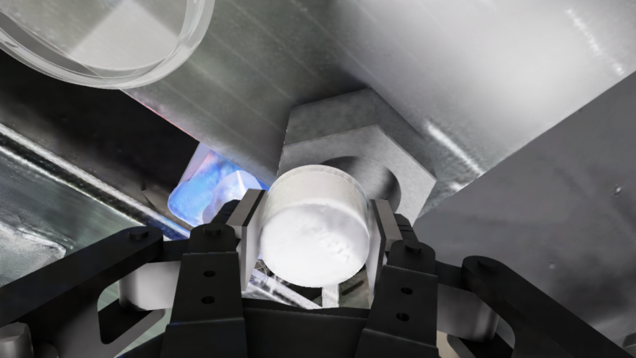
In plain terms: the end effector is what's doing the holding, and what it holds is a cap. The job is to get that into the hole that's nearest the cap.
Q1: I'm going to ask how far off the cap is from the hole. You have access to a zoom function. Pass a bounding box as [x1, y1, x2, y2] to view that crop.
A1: [160, 0, 470, 310]
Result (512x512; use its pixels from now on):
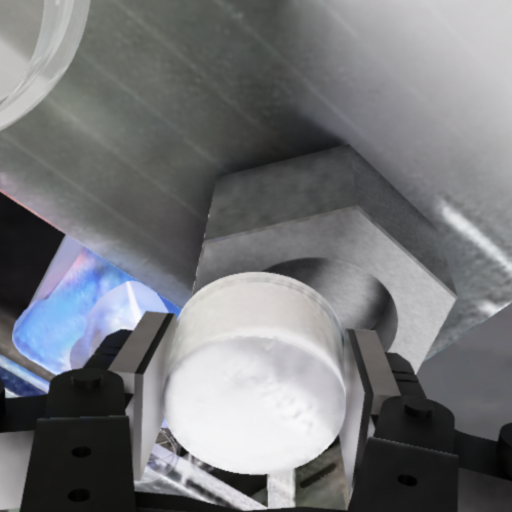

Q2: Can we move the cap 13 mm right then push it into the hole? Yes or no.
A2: No. Swing the cap's tail end 6° away from the camera, pivoting on its leading end. Then make that move, and guide it straight in.

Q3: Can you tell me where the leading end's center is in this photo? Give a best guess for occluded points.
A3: (258, 345)

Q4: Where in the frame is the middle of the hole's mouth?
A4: (312, 326)

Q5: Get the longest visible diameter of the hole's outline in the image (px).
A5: 169 px

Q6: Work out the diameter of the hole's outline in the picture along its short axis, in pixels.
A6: 128 px

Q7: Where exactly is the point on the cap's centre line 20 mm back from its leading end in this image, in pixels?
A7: (254, 400)

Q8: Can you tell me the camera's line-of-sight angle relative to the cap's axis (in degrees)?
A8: 36°

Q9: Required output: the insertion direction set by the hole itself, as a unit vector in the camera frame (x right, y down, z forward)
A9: [0.05, -0.62, 0.79]

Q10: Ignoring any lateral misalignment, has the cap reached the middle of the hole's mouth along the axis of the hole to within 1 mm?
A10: No

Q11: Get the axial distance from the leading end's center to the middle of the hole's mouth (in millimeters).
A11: 8 mm

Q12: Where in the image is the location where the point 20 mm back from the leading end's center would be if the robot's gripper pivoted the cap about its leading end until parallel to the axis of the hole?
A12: (254, 407)

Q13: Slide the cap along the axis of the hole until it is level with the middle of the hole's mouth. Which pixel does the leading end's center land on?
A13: (260, 324)

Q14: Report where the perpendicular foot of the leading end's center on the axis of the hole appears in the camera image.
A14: (313, 347)
